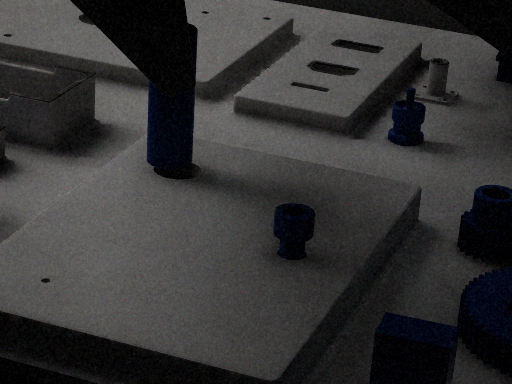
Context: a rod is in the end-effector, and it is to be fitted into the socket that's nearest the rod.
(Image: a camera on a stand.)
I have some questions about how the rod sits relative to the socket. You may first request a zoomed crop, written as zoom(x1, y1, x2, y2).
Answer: zoom(110, 60, 240, 190)
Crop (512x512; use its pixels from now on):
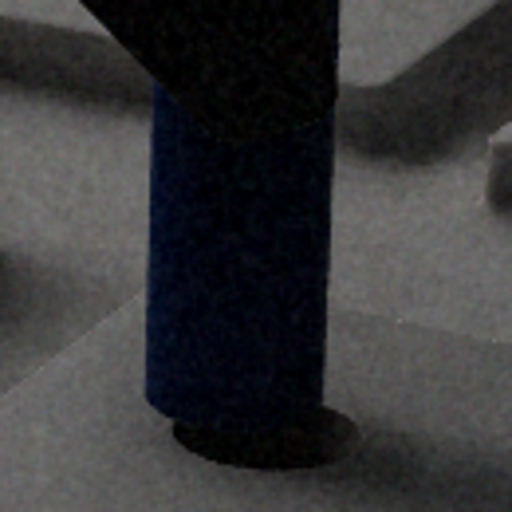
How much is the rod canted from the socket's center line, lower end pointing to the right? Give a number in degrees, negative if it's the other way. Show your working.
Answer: Lower end at [233, 398]
20 mm back along its center line: [241, 190]
If it were straight, that would be at [243, 189]
The difference has a component of 2.6 px to the left
At about 11.39 px/mm, that's 2.6 / 11.39 = 0.2 mm
Its top leans asin(0.2 / 20) = 1° that way, so its lower end points to the right
Final answer: 1
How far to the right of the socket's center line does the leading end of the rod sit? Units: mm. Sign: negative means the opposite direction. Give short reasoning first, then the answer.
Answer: Lower end at [233, 398], socket at [267, 431]
Gap along the axis ≈ 2.7 mm
Pushed straight in, it lands at [232, 427]
Its miss has a component of 35.7 px to the left
Scale that way ≈ 11.19 px/mm
Offset = 35.7 / 11.19 = 3.2 mm
Final answer: -3.2
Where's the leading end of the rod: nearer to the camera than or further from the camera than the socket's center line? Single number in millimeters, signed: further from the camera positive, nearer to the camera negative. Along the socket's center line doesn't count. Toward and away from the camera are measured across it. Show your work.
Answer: Lower end at [233, 398], socket at [267, 431]
Gap along the axis ≈ 2.7 mm
Pushed straight in, it lands at [232, 427]
Its miss has a component of 2.8 px further from the camera
Scale that way ≈ 4.36 px/mm
Offset = 2.8 / 4.36 = 0.6 mm
Final answer: 0.6
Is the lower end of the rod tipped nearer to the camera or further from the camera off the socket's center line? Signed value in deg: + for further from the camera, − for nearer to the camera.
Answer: 1
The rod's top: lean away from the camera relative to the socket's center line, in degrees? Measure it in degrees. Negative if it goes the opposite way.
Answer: -1
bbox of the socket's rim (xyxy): [173, 395, 362, 469]
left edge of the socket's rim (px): [173, 426]
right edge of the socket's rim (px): [362, 436]
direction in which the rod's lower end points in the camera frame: [-0.06, 0.91, 0.41]
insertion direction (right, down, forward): [-0.07, 0.91, 0.40]
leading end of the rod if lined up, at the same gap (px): [269, 403]
